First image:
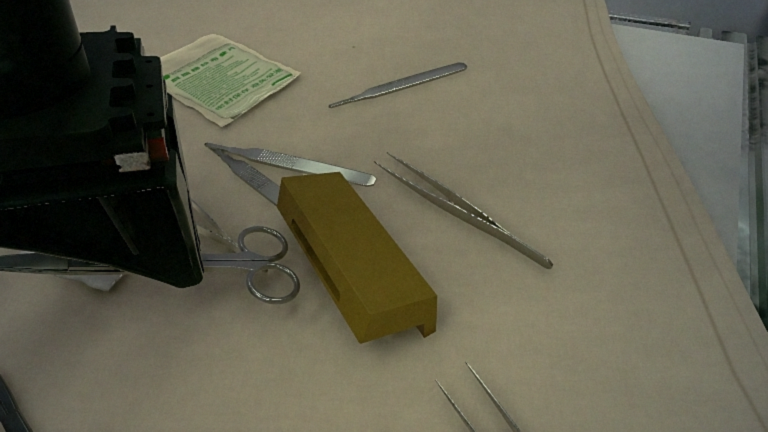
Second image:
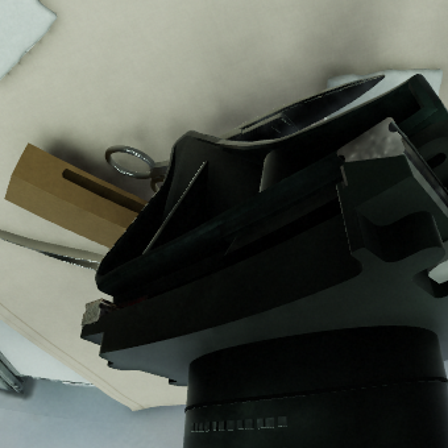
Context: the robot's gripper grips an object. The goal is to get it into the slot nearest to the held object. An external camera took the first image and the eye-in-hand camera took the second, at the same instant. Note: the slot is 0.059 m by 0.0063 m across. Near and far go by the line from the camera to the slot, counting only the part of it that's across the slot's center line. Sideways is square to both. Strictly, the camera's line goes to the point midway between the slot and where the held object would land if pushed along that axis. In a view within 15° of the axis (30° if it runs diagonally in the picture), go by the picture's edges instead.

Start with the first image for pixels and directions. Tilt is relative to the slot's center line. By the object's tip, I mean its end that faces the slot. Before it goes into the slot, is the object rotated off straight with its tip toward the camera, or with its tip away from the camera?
It's rotated with its tip toward the camera.
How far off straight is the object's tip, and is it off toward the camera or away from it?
3°, toward the camera
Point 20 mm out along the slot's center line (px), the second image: [127, 182]
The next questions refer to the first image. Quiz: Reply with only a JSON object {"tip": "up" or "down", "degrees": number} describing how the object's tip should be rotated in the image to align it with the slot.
{"tip": "up", "degrees": 11}
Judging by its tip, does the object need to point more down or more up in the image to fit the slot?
up
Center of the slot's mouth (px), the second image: [113, 196]
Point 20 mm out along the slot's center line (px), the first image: [277, 264]
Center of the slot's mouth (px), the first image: [314, 257]
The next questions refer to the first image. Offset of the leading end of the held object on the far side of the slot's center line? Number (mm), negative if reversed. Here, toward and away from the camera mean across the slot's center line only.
15
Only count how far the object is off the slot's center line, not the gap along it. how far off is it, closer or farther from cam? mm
farther, 15 mm
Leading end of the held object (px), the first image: [293, 262]
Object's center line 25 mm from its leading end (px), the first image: [245, 262]
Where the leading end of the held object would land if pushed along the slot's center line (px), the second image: [135, 186]
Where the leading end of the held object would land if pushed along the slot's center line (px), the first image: [303, 260]
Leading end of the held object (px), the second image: [139, 182]
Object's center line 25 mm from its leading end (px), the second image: [166, 171]
